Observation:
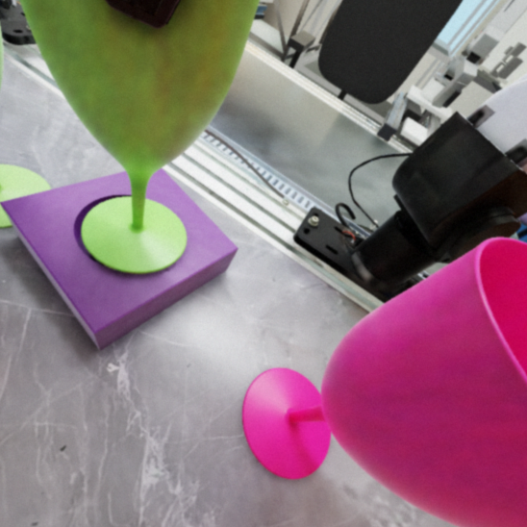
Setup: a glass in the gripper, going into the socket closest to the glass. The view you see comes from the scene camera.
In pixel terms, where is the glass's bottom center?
(137,232)

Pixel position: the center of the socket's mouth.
(130,229)

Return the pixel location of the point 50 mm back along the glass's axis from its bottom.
(139,177)

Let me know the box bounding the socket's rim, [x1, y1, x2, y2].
[73, 194, 179, 271]

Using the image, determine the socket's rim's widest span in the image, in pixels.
107 px

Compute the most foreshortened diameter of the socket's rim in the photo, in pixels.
76 px

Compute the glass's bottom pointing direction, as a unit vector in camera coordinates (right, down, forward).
[-0.31, 0.51, 0.80]

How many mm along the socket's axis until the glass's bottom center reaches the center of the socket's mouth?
2.2 mm

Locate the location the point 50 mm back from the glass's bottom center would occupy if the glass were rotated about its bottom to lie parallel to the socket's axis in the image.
(138,178)

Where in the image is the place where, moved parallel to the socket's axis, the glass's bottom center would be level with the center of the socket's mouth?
(137,234)

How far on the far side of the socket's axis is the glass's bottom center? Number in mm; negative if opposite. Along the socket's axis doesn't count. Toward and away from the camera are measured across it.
-4.6

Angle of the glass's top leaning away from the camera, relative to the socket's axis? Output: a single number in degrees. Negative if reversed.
1
